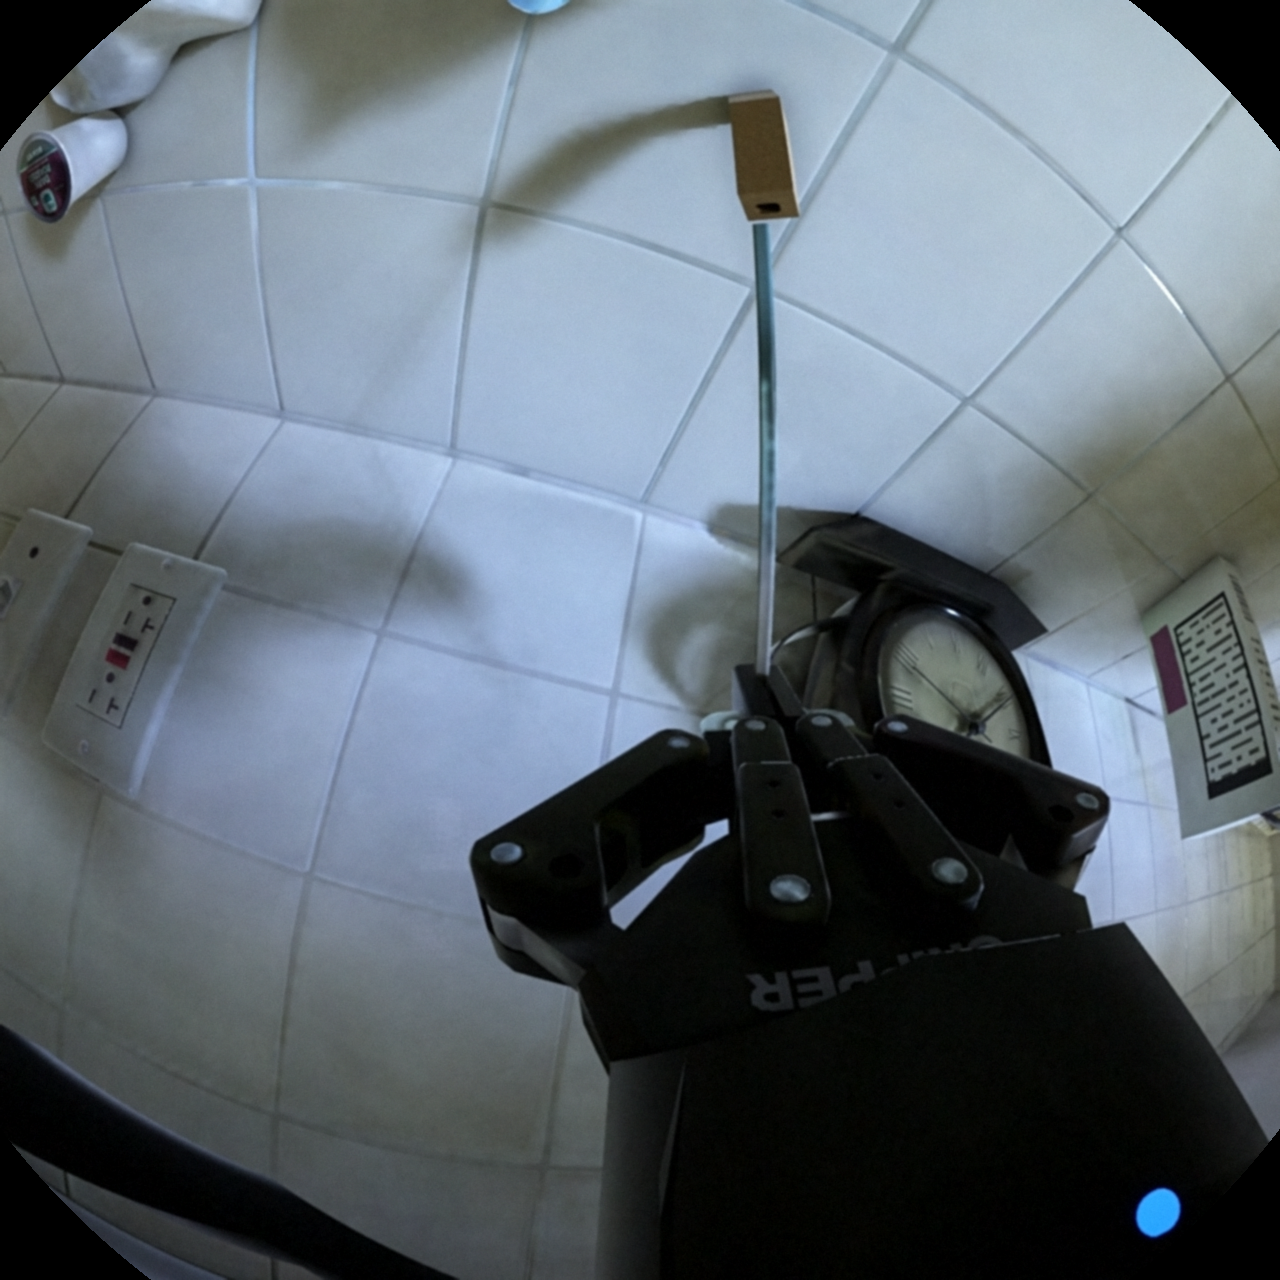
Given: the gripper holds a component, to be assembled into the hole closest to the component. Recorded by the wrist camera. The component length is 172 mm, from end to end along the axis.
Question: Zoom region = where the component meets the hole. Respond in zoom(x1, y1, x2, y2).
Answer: zoom(670, 170, 850, 350)
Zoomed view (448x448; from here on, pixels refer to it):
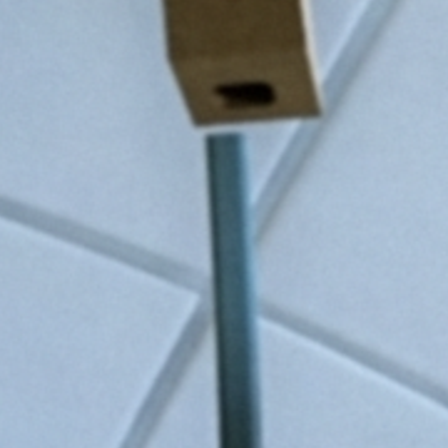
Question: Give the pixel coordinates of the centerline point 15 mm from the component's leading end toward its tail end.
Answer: (233, 263)
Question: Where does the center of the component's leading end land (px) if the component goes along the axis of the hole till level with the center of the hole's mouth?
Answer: (221, 87)
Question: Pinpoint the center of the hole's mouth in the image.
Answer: (243, 95)
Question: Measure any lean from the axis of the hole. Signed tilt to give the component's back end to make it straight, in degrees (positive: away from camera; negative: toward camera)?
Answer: -12°
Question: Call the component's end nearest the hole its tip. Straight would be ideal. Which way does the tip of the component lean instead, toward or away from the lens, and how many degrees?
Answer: Toward the lens, 12°
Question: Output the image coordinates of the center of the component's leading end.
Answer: (226, 137)
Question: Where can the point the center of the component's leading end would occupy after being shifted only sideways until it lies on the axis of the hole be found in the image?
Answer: (248, 145)
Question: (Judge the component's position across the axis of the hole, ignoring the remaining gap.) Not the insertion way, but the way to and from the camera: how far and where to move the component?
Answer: 1.8 mm farther from the camera
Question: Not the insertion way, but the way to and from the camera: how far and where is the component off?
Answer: 1.8 mm too close to the camera
